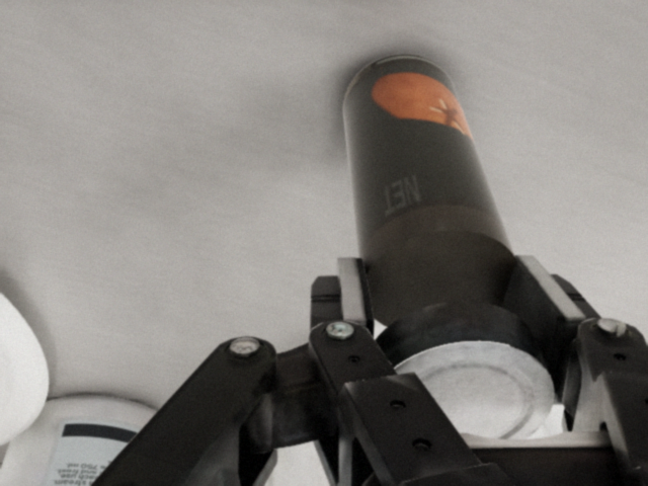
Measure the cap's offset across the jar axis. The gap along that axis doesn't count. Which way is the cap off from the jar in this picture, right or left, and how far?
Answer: Left, 1.8 mm
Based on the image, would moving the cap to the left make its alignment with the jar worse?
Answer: Yes
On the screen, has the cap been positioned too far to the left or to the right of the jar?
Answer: It has been positioned too far to the left.
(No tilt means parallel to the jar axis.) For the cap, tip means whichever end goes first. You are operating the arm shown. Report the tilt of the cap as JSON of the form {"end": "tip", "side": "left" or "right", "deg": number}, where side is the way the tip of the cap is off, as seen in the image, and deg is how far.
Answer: {"end": "tip", "side": "left", "deg": 2}
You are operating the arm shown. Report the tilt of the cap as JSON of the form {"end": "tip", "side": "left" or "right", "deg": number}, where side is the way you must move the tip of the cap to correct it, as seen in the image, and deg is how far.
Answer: {"end": "tip", "side": "right", "deg": 2}
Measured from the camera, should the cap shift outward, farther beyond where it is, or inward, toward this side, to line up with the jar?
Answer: Inward
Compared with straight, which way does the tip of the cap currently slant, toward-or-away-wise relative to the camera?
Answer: Away from the camera
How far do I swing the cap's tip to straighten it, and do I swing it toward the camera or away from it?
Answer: 7°, toward the camera
